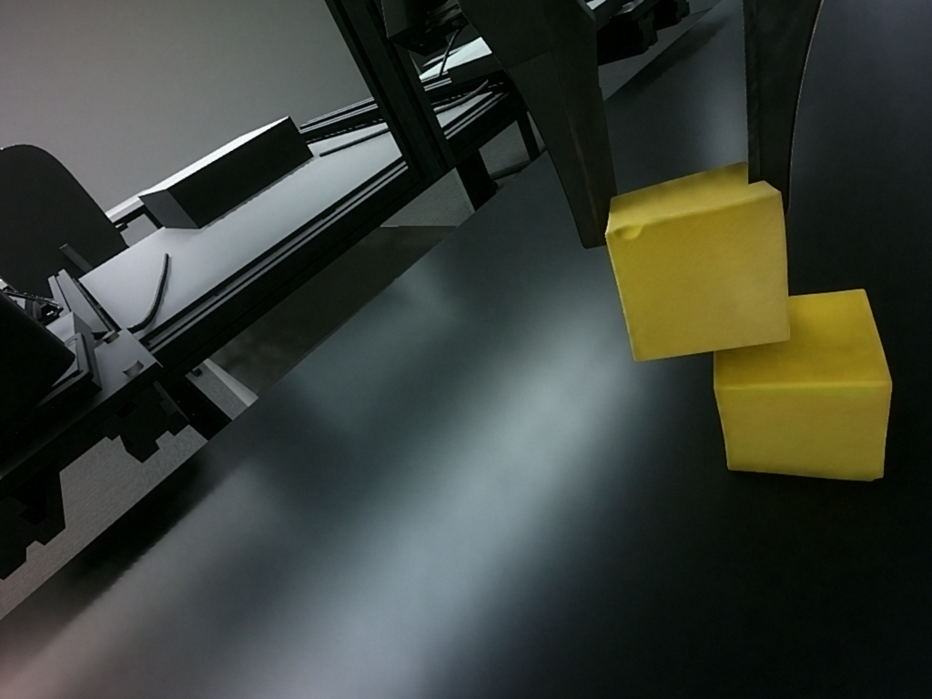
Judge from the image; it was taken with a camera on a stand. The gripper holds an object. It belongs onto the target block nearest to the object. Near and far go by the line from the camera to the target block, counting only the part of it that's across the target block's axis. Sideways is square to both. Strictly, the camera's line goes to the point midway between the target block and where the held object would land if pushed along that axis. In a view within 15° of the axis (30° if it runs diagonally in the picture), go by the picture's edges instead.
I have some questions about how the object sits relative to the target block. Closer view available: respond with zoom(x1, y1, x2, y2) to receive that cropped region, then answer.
zoom(372, 90, 932, 650)
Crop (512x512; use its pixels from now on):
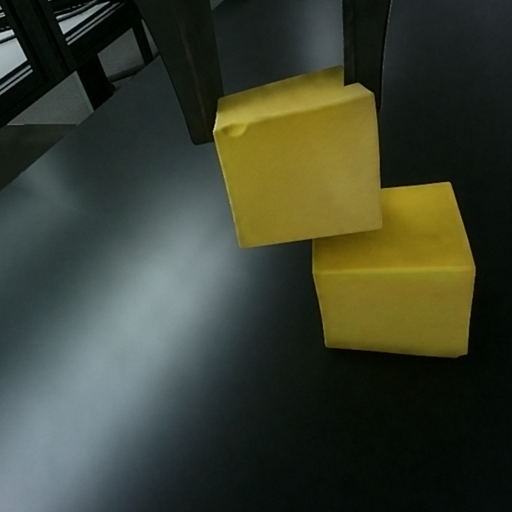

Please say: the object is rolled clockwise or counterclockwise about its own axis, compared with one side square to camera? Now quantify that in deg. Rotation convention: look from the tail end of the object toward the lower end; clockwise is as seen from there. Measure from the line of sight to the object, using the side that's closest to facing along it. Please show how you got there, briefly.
Across its lower end, its midline runs from (237, 221) to (365, 199)
Square to the camera, that would run from (237, 219) to (366, 201)
So it's rolled about 3° counterclockwise
Answer: 3 degrees counterclockwise

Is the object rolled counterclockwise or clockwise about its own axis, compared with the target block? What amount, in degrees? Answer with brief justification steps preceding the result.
Across its lower end, its midline runs from (237, 221) to (365, 199)
Matched to the target block, that would run from (238, 215) to (367, 205)
So it's rolled about 11° counterclockwise
Answer: 11 degrees counterclockwise

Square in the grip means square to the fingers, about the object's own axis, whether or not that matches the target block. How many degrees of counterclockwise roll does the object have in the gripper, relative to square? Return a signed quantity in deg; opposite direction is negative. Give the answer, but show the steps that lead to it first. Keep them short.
Across its lower end, its midline runs from (237, 221) to (365, 199)
Square in the fingers, that would run from (238, 216) to (367, 204)
So it's rolled about 10° counterclockwise
Answer: 10

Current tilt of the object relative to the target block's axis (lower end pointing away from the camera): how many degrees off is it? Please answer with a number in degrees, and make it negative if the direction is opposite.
-12

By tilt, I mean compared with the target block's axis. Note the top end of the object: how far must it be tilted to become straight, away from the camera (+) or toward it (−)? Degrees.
-12°

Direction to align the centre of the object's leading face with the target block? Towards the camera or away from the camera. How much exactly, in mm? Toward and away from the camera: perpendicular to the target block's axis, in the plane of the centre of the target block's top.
1.0 mm towards

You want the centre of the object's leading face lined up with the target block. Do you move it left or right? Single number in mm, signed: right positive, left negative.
20.2
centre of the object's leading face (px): (298, 210)
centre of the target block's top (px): (382, 224)
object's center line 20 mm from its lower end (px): (288, 146)
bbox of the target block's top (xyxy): [310, 179, 477, 270]
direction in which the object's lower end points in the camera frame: [0.33, 0.85, 0.41]
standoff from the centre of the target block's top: 7.3 mm
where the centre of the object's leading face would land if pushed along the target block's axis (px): (301, 229)
